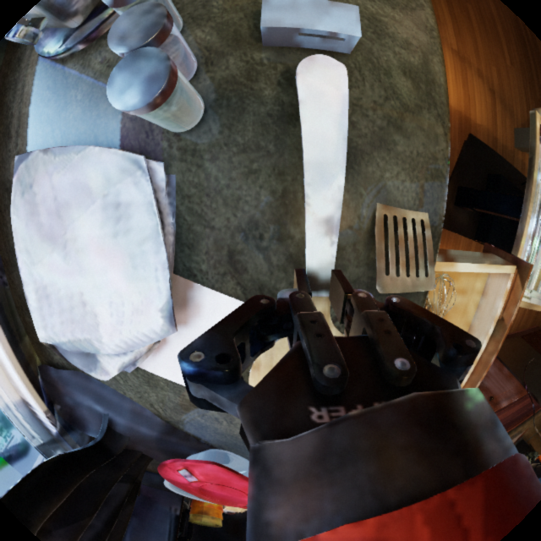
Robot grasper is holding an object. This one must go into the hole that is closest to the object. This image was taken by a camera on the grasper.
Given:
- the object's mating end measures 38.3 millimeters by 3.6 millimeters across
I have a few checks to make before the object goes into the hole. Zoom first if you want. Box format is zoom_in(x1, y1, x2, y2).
zoom_in(160, 0, 460, 300)
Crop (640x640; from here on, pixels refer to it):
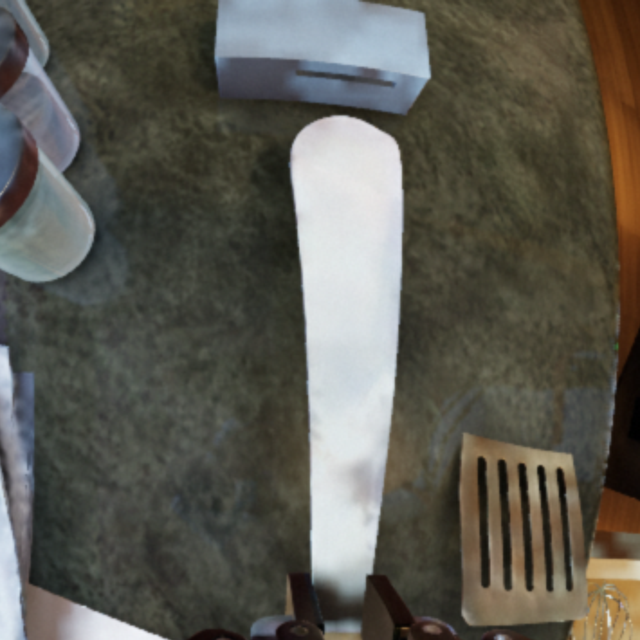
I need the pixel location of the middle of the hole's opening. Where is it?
(346, 77)
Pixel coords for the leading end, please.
(344, 118)
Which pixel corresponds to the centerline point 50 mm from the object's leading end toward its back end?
(349, 232)
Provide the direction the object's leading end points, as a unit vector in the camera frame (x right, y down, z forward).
[0.02, -0.97, -0.23]
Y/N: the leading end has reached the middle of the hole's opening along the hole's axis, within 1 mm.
No
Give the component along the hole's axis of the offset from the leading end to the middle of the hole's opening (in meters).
0.0302 m
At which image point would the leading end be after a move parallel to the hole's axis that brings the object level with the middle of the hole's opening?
(343, 57)
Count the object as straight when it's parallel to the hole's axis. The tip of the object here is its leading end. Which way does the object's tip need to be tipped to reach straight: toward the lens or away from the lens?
Toward the lens, by 7.9°.
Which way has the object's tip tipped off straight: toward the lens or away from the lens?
Away from the lens, by 7.9°.
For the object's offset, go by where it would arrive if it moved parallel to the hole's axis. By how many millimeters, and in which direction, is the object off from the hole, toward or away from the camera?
15.8 mm toward the camera
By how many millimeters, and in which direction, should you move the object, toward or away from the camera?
15.8 mm away from the camera
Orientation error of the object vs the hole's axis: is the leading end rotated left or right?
Left
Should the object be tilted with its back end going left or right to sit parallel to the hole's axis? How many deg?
Left, 2.2°
